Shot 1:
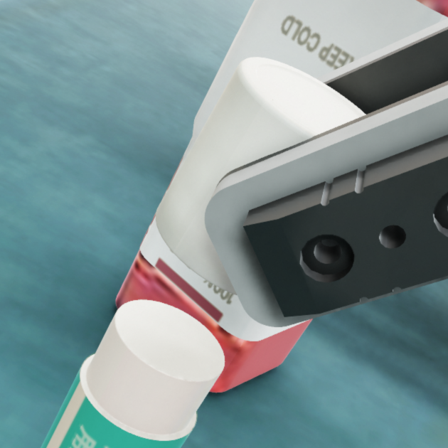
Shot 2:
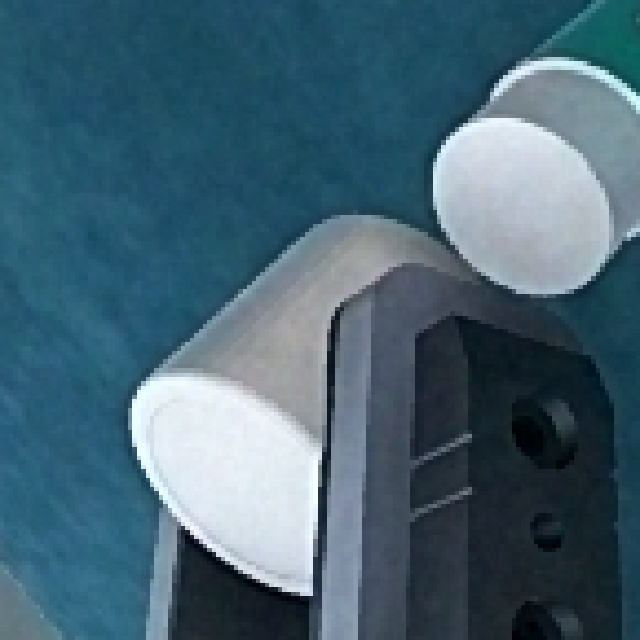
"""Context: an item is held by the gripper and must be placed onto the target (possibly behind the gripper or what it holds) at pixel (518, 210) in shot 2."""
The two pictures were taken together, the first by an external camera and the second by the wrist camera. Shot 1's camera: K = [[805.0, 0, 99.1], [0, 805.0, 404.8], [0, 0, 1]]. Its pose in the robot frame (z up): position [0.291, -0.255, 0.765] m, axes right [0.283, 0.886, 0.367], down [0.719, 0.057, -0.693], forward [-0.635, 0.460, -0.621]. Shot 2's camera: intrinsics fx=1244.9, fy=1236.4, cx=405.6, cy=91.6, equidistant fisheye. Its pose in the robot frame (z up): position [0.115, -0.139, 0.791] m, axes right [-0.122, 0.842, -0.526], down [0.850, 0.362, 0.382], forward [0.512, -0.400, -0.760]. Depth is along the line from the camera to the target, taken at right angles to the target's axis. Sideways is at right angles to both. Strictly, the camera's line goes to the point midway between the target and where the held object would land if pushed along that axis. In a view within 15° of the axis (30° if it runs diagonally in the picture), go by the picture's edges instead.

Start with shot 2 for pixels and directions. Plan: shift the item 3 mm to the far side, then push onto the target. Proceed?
No. That move goes the wrong way. Swing the item's back end 3.1° toward the top of the picture, pivoting on its leading end. Move the item 3 mm to the near side. Then guide it straight on.
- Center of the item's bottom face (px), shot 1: (224, 248)
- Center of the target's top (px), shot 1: (171, 338)
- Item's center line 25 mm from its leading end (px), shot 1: (314, 111)
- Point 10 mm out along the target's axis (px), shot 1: (195, 295)
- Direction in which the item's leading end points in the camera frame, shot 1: [-0.41, 0.65, 0.63]
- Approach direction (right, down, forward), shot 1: [-0.37, 0.69, 0.62]
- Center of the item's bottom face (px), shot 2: (398, 323)
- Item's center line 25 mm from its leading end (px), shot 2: (249, 486)
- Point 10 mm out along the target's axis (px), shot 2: (473, 254)
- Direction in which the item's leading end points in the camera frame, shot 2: [0.50, -0.44, 0.75]
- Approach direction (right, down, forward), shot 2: [0.53, -0.38, 0.76]
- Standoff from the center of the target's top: 21 mm
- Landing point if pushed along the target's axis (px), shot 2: (502, 222)
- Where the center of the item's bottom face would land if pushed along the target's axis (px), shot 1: (168, 346)
